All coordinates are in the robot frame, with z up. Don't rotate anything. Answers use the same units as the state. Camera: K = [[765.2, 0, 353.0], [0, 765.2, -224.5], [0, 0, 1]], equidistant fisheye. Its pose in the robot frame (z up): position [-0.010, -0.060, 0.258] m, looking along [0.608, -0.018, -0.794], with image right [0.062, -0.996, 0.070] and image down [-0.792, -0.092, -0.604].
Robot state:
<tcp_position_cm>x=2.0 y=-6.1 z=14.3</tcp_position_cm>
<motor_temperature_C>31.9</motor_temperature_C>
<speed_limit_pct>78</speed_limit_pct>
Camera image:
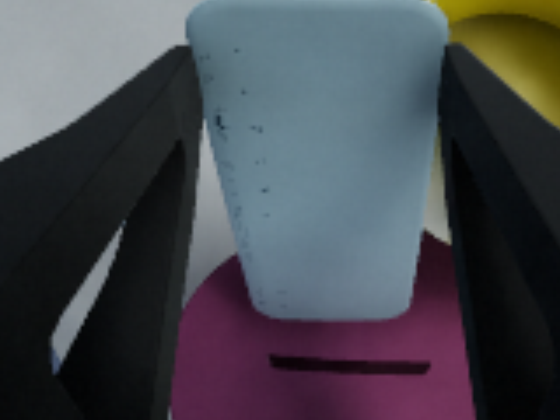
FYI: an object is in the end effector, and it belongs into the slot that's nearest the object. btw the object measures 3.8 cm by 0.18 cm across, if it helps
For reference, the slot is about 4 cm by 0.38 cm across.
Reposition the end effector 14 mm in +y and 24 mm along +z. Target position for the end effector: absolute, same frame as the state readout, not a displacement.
x=2.0 y=-4.7 z=16.7

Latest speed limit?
78%
